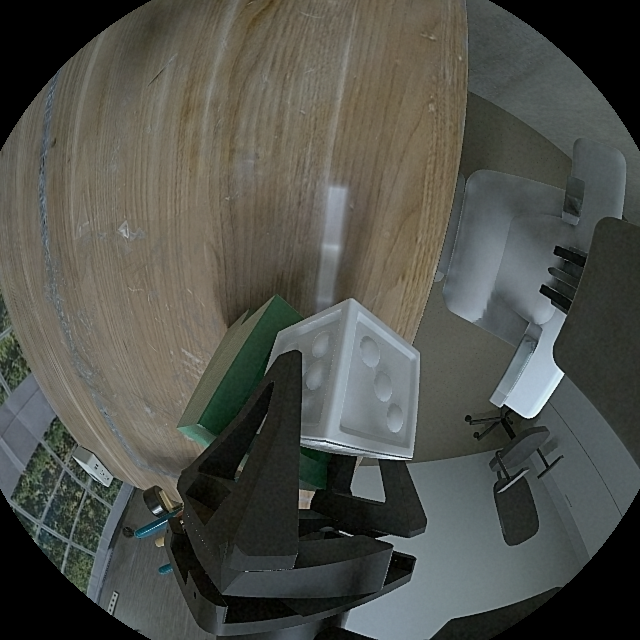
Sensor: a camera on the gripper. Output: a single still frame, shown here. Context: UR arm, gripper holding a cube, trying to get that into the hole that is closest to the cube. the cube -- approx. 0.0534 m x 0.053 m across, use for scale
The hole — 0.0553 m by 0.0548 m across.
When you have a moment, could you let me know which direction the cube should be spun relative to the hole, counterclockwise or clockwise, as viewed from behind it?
Clockwise
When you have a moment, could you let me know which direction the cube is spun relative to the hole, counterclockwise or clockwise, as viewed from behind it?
Counterclockwise
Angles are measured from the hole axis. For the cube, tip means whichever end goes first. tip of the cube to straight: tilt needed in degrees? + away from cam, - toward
-4°
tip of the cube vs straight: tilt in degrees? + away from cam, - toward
+4°
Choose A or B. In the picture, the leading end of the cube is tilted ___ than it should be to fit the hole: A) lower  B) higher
B
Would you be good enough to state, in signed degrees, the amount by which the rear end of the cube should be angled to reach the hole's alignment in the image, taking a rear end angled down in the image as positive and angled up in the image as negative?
-7°
